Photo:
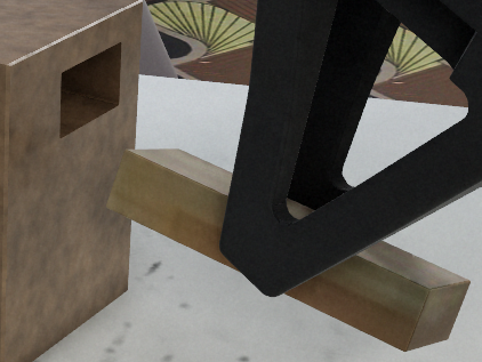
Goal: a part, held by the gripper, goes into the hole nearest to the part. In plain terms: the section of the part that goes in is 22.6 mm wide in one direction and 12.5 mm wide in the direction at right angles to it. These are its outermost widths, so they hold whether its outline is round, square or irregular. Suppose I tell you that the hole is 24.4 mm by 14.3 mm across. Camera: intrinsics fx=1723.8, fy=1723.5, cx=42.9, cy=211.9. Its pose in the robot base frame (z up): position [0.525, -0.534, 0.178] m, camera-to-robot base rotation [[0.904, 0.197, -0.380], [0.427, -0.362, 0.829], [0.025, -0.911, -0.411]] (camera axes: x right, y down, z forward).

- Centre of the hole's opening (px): (91, 89)
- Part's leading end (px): (142, 176)
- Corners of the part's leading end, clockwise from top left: (123, 148), (178, 147), (159, 203), (103, 207)
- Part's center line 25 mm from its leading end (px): (246, 225)
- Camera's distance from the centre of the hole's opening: 35.6 cm
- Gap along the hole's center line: 1.6 cm
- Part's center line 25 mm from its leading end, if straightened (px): (254, 206)
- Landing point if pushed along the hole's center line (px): (72, 158)
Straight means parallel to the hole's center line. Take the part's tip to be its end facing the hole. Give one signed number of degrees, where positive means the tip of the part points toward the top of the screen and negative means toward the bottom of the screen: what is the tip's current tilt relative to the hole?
9
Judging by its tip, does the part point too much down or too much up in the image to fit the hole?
up
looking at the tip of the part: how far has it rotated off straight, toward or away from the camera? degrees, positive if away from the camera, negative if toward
+2°
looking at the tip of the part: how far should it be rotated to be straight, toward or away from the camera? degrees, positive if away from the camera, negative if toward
-2°
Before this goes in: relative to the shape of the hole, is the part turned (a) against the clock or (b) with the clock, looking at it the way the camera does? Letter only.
b
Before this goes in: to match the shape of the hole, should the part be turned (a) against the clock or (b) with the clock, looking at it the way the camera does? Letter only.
a
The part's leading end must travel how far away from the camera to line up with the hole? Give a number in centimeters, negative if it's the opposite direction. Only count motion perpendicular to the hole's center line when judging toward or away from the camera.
+0.1
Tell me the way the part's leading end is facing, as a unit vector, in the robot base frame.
[-0.97, 0.21, 0.13]
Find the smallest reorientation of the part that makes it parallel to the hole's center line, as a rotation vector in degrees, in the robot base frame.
[-1, -8, 5]
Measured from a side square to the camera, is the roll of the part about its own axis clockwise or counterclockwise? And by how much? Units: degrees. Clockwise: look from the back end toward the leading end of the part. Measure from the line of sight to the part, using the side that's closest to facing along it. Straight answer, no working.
13° counterclockwise
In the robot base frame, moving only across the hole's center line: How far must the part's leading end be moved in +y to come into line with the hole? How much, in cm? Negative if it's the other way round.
+0.7
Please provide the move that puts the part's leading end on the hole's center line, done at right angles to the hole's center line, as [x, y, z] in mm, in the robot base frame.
[0.8, 6.7, 13.1]
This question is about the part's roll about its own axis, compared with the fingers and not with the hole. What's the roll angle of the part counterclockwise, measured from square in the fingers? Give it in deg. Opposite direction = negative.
-6
